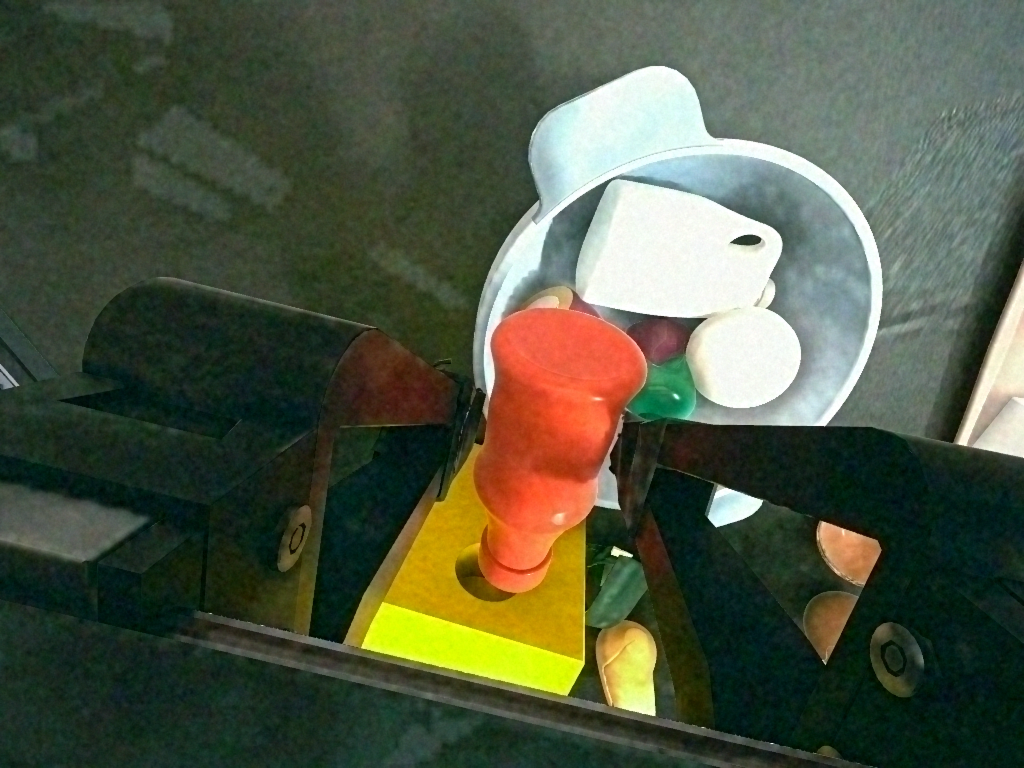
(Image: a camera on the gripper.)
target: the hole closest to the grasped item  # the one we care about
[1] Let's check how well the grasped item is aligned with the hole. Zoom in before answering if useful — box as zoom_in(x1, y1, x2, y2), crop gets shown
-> zoom_in(240, 218, 790, 768)
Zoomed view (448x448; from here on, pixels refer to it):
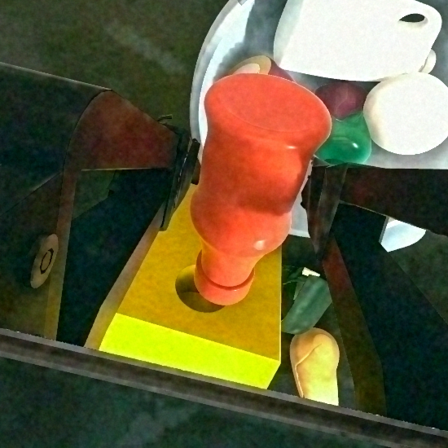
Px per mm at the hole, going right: 2.5
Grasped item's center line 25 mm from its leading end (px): (234, 234)
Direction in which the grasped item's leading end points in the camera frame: [-0.16, 0.80, 0.58]
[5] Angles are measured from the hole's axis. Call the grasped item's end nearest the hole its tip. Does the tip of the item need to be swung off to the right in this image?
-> No.
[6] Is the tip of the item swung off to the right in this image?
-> Yes.
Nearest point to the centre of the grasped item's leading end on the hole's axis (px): (214, 252)
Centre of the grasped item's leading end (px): (221, 280)
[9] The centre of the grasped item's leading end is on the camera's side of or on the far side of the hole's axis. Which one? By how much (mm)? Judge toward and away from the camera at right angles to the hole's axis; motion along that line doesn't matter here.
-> 11 mm to the camera's side
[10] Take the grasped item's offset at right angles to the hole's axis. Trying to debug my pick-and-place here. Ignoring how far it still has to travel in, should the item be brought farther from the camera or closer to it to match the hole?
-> Farther
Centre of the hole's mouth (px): (203, 287)
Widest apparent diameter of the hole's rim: 57 px
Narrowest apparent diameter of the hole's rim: 46 px
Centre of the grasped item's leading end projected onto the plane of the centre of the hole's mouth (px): (208, 315)
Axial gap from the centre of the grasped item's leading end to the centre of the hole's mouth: 20 mm
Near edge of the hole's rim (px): (194, 310)
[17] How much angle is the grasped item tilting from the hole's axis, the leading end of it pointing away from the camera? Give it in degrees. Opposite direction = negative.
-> 8
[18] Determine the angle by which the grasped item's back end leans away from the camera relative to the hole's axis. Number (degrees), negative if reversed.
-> -8
